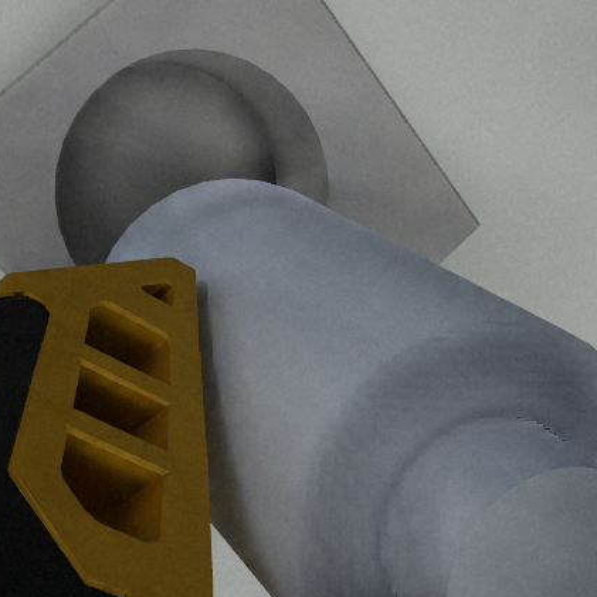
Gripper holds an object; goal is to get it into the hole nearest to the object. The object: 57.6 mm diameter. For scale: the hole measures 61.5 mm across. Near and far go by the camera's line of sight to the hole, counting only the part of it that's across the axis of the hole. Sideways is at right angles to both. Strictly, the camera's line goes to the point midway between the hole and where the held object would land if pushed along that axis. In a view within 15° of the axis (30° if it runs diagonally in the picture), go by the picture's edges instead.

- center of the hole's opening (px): (198, 194)
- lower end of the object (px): (232, 320)
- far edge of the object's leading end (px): (346, 373)
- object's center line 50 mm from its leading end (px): (321, 392)
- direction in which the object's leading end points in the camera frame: [-0.30, -0.22, 0.93]
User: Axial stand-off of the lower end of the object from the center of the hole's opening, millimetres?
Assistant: Unclear when looking along the axis: roughly 7 to 28 mm. A side view would settle it.
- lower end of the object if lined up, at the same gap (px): (220, 200)
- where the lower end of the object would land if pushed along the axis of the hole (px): (209, 303)
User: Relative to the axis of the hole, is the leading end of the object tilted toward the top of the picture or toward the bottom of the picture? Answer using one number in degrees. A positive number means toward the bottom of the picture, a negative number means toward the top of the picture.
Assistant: -1
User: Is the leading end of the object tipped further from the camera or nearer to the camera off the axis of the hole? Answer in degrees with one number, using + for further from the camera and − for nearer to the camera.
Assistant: -1
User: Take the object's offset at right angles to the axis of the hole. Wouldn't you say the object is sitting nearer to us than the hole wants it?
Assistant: No
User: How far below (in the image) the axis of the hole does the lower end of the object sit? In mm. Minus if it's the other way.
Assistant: +20.7
